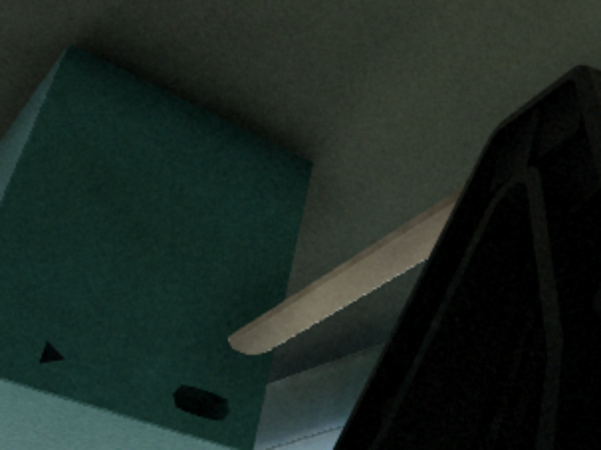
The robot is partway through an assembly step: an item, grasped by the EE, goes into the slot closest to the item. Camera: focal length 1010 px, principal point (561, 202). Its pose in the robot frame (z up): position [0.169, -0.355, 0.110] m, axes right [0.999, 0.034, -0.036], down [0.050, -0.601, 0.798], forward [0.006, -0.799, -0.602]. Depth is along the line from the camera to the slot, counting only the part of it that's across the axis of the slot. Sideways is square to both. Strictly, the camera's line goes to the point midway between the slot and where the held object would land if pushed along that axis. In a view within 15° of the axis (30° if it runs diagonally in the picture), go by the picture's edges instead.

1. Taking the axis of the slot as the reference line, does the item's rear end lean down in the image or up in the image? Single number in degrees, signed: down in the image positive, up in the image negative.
2
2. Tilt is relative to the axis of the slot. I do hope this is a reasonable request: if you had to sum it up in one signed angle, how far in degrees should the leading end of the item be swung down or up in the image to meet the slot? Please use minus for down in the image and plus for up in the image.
-2°
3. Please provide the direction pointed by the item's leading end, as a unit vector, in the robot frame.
[-0.64, -0.77, -0.07]
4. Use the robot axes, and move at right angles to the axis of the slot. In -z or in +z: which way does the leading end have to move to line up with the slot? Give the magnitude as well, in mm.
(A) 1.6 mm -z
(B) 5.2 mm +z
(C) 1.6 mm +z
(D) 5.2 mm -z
B
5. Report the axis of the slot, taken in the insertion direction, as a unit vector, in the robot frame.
[-0.64, -0.77, 0.00]
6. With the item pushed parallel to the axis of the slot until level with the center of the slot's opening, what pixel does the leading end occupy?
(210, 370)
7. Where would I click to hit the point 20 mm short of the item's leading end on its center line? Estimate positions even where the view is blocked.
(312, 304)
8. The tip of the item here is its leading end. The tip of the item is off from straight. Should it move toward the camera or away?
toward
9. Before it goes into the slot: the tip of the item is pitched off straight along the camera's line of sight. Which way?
Away from the lens
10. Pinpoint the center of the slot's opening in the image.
(201, 403)
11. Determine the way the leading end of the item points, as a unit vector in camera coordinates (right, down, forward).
[-0.66, 0.37, 0.65]
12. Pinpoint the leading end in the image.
(240, 348)
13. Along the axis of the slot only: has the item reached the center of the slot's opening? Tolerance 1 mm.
No
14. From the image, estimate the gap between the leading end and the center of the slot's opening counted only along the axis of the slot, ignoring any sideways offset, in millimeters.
9.1
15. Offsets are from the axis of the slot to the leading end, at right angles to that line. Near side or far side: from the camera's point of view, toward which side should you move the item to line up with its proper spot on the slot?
Near side
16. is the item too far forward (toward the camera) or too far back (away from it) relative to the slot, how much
too far back, 4.2 mm
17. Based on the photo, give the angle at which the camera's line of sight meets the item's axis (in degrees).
30
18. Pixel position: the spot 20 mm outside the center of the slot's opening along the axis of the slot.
(271, 355)
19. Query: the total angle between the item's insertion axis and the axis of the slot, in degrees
4
